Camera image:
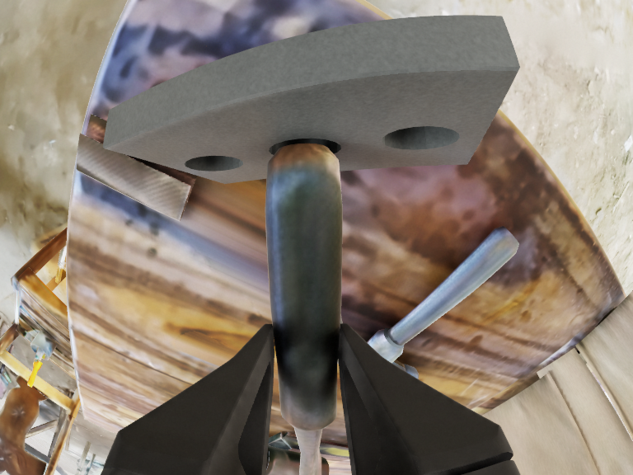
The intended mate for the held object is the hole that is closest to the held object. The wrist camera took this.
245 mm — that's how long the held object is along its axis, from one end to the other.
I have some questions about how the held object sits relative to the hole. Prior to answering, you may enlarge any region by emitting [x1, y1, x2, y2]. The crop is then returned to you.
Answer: [140, 0, 520, 380]
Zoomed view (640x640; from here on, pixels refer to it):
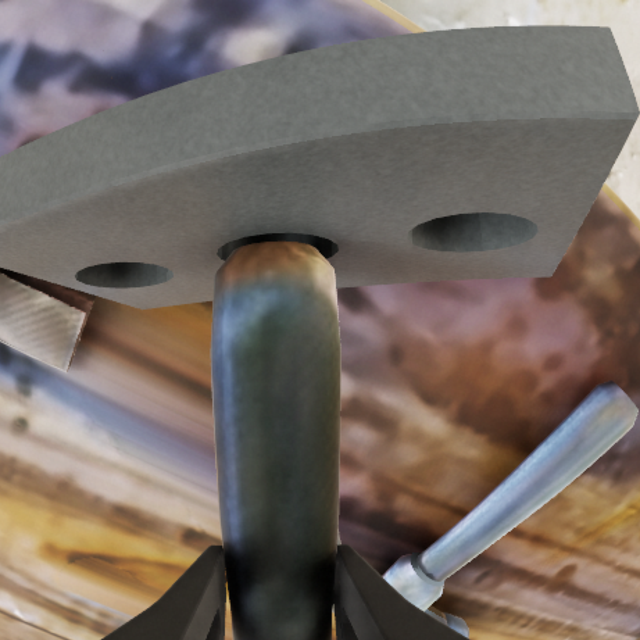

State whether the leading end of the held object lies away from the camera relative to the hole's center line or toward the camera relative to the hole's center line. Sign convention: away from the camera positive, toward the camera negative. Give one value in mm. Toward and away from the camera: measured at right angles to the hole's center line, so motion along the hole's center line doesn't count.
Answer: -3

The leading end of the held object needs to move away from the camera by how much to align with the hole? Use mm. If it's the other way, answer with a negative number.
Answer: 3

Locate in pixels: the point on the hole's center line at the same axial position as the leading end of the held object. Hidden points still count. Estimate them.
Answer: (277, 256)

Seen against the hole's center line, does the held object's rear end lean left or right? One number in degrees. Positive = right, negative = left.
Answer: 0

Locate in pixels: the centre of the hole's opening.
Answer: (277, 251)

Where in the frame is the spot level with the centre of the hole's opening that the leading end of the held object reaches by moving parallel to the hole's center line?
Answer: (273, 247)

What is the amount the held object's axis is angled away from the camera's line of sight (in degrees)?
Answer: 74°

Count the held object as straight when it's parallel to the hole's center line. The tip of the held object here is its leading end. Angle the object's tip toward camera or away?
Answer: away

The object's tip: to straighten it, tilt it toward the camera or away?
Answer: Away, by 3°.

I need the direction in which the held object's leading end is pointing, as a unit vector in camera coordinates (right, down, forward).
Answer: [-0.02, -1.00, -0.02]
